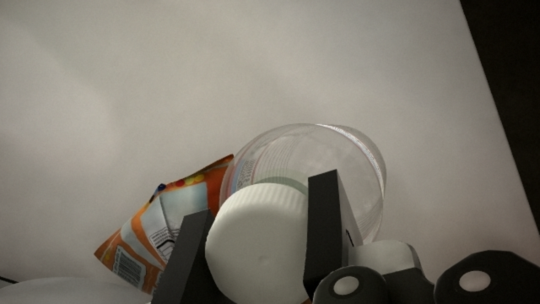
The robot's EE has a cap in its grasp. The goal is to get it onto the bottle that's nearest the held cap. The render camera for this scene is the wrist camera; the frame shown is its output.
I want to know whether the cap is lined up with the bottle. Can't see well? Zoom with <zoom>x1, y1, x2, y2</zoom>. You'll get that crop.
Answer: <zoom>120, 54, 370, 304</zoom>
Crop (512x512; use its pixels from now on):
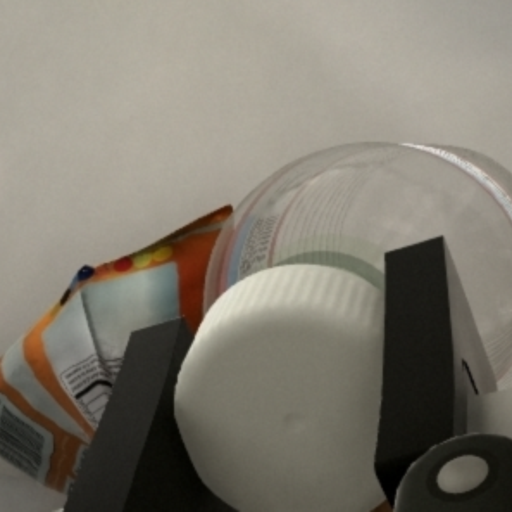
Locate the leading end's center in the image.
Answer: (307, 375)
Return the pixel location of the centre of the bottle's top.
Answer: (322, 343)
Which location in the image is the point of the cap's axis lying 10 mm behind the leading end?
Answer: (295, 417)
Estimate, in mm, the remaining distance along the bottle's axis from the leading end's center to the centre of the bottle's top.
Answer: 38.4 mm
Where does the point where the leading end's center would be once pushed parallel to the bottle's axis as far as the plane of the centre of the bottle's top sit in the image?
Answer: (364, 326)
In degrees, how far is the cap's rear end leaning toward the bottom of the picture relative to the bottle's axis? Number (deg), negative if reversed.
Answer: 15
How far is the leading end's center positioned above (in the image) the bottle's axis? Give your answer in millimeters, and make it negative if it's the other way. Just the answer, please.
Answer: 2.9
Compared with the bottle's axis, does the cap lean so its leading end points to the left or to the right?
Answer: Left
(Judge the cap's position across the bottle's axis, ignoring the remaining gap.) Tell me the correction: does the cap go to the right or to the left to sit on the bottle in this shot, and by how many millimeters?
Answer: To the left, 6.5 millimeters
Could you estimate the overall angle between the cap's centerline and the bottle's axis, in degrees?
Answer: 16°
